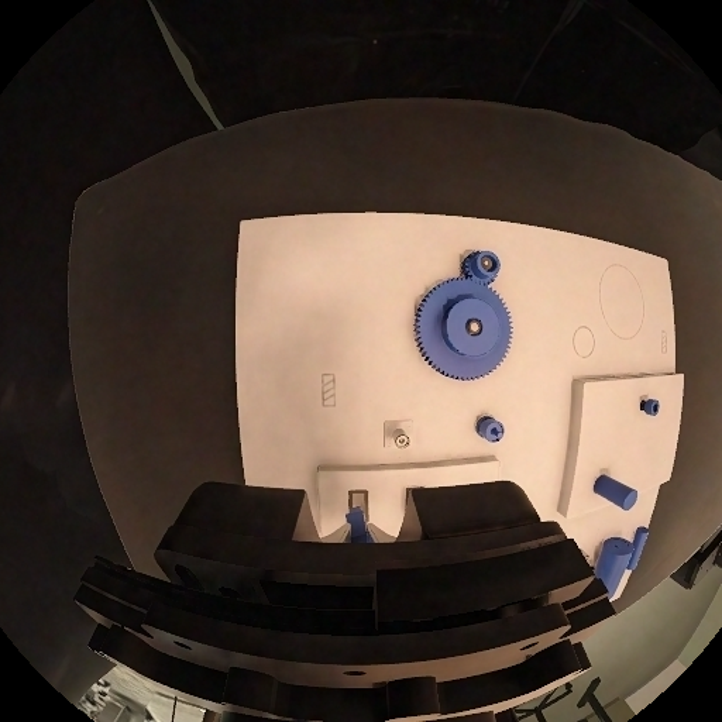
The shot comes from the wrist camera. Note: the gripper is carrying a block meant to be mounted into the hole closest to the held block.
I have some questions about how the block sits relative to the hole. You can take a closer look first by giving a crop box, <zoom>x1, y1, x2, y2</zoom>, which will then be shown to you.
<zoom>280, 440, 430, 590</zoom>
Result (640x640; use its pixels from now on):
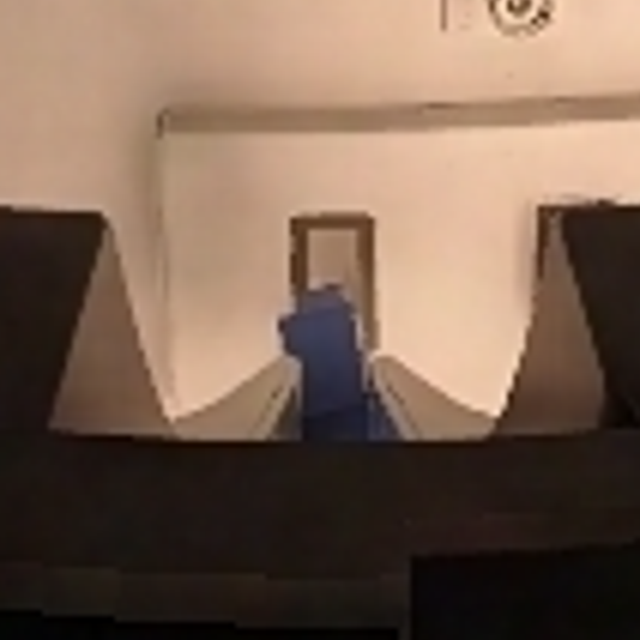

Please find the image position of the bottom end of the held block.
(334, 345)

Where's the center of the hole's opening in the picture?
(334, 286)

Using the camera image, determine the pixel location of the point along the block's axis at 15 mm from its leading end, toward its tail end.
(336, 399)

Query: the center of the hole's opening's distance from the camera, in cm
20.0 cm

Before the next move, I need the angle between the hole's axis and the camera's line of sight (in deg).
29

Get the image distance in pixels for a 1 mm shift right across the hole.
6.9

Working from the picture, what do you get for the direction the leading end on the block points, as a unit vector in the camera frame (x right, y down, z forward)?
[-0.02, 0.04, 1.00]

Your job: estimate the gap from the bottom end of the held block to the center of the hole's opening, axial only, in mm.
20

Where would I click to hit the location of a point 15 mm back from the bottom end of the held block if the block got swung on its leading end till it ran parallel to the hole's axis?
(336, 406)

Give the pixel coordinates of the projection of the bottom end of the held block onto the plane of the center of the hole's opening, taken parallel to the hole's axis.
(333, 276)

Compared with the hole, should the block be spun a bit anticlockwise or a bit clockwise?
clockwise

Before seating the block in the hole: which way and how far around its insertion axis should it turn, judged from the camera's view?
clockwise 13°

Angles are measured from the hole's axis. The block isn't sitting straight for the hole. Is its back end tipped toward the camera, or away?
Toward

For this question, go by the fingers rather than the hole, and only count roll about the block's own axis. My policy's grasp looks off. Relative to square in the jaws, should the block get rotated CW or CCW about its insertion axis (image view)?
CW

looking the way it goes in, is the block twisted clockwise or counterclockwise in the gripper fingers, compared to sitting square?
counterclockwise

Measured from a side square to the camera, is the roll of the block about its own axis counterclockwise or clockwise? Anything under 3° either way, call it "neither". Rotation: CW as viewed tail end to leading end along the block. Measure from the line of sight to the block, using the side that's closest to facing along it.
counterclockwise
